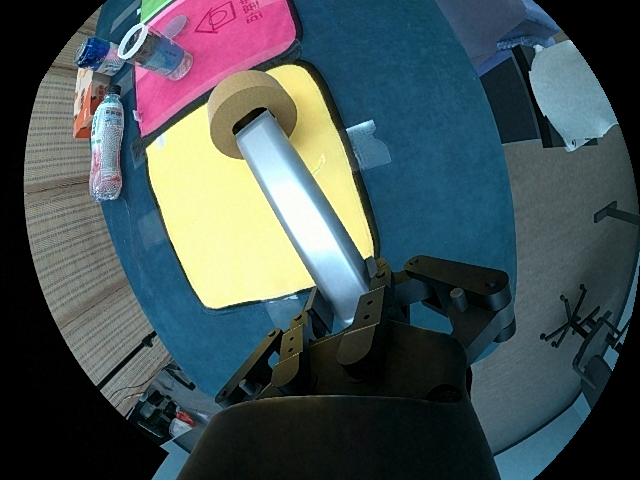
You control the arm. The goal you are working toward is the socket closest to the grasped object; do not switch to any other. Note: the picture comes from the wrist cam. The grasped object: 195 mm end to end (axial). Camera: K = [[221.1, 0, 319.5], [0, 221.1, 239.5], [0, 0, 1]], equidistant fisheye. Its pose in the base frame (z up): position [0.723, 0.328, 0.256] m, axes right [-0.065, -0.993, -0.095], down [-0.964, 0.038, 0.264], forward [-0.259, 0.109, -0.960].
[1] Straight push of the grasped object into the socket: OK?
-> Not yet. Tilt the grasped object's rear end 6° left and 17° to the near side, pivoting on its leading end. Move the grasped object 1.7 mm right and 7.4 mm to the far side. Then guide it straight in.
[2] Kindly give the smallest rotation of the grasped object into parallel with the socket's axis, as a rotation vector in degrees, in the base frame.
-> [-9, 15, 0]
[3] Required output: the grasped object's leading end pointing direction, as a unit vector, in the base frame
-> [0.84, 0.48, -0.24]
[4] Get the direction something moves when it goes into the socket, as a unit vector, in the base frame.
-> [0.74, 0.42, -0.52]
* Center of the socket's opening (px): (254,126)
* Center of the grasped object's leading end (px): (251,121)
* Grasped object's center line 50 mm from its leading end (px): (276,163)
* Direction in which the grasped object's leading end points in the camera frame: [-0.51, -0.86, 0.07]
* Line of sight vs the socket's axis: 35°
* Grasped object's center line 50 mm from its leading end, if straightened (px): (265,156)
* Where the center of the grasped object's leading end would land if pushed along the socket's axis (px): (250,120)
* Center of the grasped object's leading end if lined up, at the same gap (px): (255,127)
